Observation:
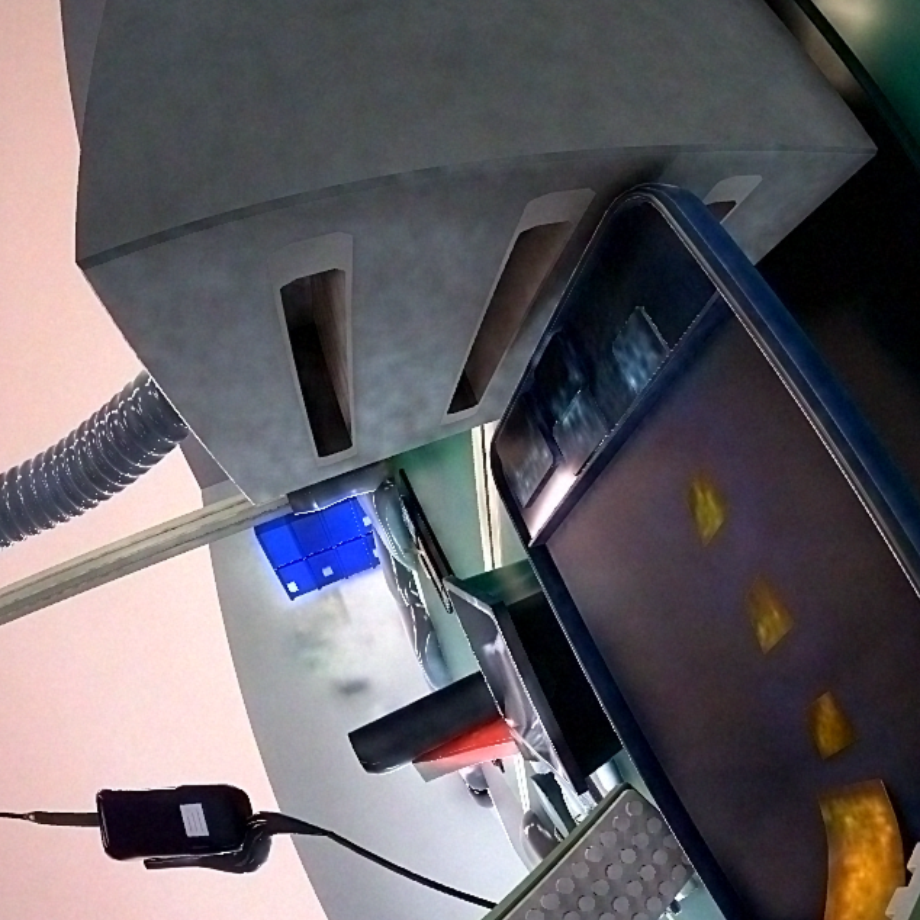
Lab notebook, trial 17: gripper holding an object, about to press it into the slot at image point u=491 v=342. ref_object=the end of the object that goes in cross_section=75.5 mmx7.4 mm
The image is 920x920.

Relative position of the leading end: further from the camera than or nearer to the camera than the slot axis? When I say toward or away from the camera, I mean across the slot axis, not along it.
nearer
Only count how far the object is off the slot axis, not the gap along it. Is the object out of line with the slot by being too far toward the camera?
Yes
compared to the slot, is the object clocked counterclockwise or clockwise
clockwise
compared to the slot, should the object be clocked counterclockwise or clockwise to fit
counterclockwise
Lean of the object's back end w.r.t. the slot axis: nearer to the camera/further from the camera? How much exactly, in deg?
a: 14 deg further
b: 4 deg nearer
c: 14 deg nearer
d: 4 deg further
c
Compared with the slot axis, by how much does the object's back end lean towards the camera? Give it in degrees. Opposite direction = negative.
14
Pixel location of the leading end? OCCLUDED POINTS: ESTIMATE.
x=552, y=336
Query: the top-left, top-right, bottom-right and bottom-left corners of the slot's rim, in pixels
x=521, y=228, x=576, y=219, x=477, y=405, x=445, y=416
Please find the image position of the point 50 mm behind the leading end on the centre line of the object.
x=694, y=598
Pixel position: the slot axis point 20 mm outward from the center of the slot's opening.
x=531, y=435
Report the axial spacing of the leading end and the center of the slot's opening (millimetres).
7.9 mm
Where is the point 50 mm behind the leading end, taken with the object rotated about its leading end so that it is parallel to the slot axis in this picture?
x=675, y=604
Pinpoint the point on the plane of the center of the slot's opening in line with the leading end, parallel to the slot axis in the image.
x=535, y=298
